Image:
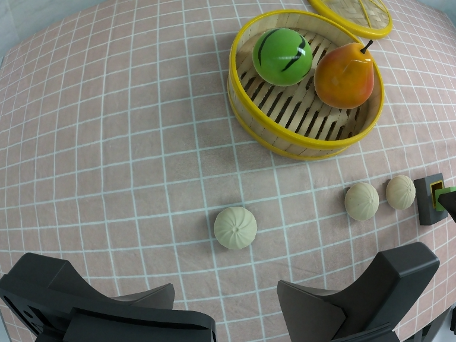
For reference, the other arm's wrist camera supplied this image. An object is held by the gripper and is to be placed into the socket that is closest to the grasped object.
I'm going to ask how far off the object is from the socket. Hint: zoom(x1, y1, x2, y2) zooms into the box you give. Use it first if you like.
zoom(356, 150, 456, 250)
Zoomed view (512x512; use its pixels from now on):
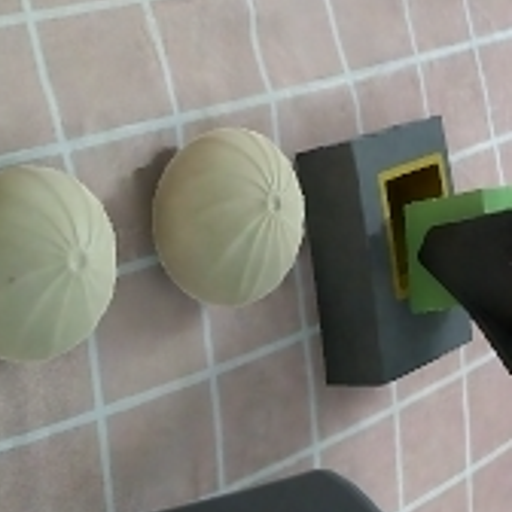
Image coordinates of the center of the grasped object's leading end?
(432, 255)
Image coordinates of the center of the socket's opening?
(420, 224)
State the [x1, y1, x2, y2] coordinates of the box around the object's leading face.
[403, 201, 458, 313]
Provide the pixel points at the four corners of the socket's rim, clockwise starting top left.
(384, 180), (438, 162), (454, 266), (400, 290)
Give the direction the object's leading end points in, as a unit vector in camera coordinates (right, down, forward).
[-0.07, 0.18, 0.98]
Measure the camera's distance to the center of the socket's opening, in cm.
44.1 cm
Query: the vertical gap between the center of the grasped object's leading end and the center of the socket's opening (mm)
2
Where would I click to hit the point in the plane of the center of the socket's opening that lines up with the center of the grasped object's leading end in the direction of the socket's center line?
(427, 256)
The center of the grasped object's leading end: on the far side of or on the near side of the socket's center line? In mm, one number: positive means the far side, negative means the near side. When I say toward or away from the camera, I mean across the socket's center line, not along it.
3
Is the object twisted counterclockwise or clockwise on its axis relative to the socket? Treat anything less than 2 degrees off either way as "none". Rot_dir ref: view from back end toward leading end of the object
Clockwise
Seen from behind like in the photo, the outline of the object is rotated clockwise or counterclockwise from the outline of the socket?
clockwise
